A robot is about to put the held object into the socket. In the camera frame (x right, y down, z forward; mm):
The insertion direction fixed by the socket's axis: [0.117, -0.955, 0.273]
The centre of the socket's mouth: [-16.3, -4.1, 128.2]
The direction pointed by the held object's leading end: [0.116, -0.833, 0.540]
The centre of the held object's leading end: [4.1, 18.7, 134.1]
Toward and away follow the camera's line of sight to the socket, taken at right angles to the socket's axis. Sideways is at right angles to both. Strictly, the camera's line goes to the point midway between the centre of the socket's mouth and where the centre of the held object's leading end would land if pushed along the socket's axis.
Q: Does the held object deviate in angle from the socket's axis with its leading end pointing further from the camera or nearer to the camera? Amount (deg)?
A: further, 17°

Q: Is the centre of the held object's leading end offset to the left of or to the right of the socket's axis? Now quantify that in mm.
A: right, 23.5 mm

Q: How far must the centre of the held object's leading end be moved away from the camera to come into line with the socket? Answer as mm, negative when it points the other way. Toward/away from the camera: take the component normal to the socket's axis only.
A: -10.2

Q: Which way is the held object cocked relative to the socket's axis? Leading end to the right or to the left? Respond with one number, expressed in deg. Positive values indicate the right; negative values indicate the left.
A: 1
